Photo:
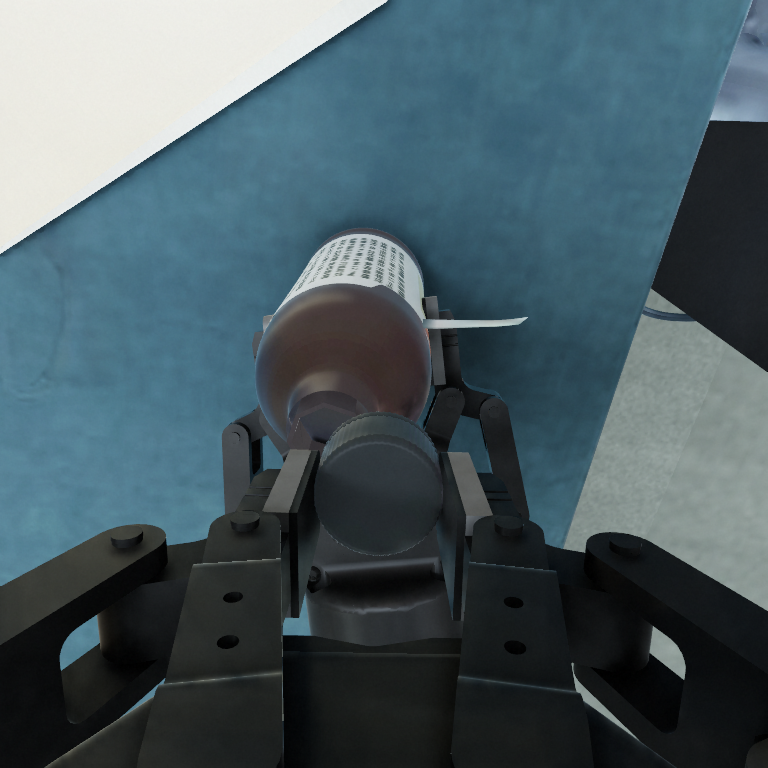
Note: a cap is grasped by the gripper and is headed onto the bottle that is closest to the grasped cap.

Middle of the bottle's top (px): [328, 440]
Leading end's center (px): [379, 467]
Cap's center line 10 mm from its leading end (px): [379, 483]
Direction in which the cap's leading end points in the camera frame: [0.01, -0.24, 0.97]
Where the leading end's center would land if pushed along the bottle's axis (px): [383, 418]
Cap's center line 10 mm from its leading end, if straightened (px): [378, 489]
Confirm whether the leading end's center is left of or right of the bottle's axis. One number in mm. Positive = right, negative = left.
+15.0
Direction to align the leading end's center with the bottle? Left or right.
Left
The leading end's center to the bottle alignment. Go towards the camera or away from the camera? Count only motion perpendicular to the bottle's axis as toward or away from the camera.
Away
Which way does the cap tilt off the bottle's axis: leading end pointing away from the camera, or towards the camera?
Away
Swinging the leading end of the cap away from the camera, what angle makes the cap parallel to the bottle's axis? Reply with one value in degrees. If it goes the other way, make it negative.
-9
